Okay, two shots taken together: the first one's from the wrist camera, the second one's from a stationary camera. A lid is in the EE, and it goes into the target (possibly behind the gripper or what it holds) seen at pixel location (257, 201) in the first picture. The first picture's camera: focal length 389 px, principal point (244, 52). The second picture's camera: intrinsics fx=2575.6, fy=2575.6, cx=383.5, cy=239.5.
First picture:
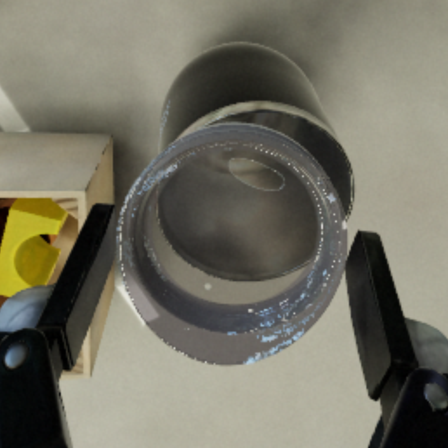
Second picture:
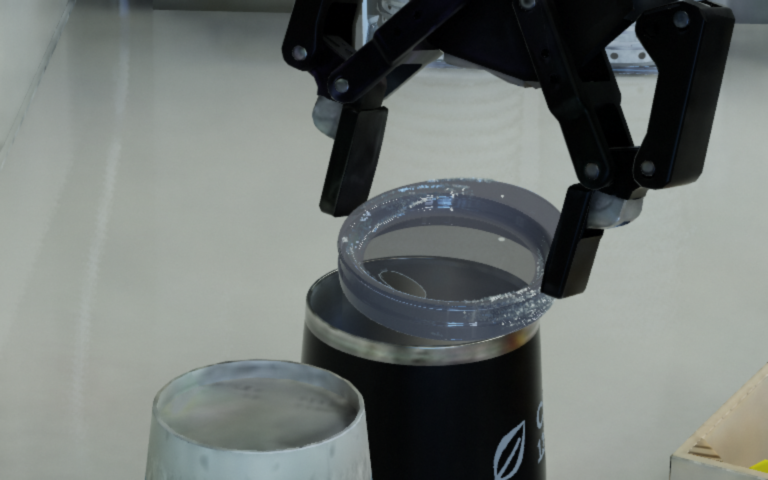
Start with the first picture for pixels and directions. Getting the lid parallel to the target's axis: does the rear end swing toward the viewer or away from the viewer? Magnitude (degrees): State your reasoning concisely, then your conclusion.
Leading end at (234, 218)
10 mm back along its center line: (233, 233)
If it were straight, that would be at (236, 237)
The difference has a component of 3.9 px toward the viewer
At about 2.4 px/mm, that's 3.9 / 2.4 = 1.6 mm
Its rear end leans asin(1.6 / 10) = 9° that way, so its leading end points away from the viewer
So: Away, 9°
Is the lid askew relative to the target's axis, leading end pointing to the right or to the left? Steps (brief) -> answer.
Leading end at (234, 218)
10 mm back along its center line: (233, 233)
If it were straight, that would be at (236, 237)
The difference has a component of 2.1 px to the left
At about 2.92 px/mm, that's 2.1 / 2.92 = 0.7 mm
Its rear end leans asin(0.7 / 10) = 4° that way, so its leading end points to the right
So: Right
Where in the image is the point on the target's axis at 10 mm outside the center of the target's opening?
(260, 218)
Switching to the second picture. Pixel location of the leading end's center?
(449, 281)
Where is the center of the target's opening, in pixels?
(422, 299)
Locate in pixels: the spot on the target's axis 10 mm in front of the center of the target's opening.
(423, 272)
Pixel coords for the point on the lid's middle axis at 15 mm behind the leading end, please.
(452, 243)
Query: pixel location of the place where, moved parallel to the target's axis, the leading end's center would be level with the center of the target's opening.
(448, 305)
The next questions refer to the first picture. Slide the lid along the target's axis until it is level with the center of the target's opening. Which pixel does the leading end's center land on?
(232, 203)
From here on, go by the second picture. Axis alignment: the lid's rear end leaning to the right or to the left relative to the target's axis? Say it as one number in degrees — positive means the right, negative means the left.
1
